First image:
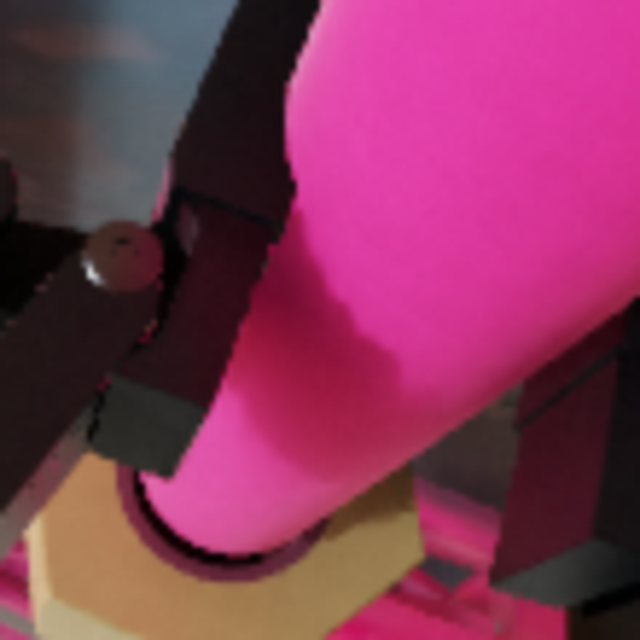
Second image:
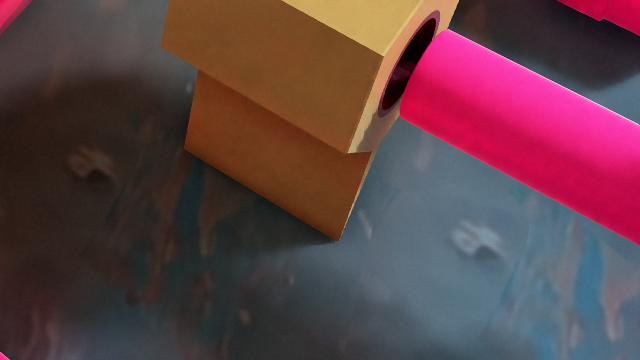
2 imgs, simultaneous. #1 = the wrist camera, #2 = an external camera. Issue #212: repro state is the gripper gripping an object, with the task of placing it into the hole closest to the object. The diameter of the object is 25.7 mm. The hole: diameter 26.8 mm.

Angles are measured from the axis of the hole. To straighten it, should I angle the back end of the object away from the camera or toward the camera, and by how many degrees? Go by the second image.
Away from the camera, 1.9 degrees
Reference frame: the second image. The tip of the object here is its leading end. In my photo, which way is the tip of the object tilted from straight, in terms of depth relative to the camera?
Away from the camera
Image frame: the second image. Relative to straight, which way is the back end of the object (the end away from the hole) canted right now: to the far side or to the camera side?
Camera side
